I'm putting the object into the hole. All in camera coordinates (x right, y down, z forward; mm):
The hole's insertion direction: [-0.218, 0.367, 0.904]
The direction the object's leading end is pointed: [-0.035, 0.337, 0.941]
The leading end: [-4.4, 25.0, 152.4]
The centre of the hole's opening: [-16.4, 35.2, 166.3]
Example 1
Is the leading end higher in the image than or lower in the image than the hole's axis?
Higher
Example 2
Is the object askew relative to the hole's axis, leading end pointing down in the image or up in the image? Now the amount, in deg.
Up, 2°
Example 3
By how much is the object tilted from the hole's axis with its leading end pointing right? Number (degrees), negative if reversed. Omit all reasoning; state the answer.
11
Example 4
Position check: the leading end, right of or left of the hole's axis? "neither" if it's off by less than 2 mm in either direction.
Right
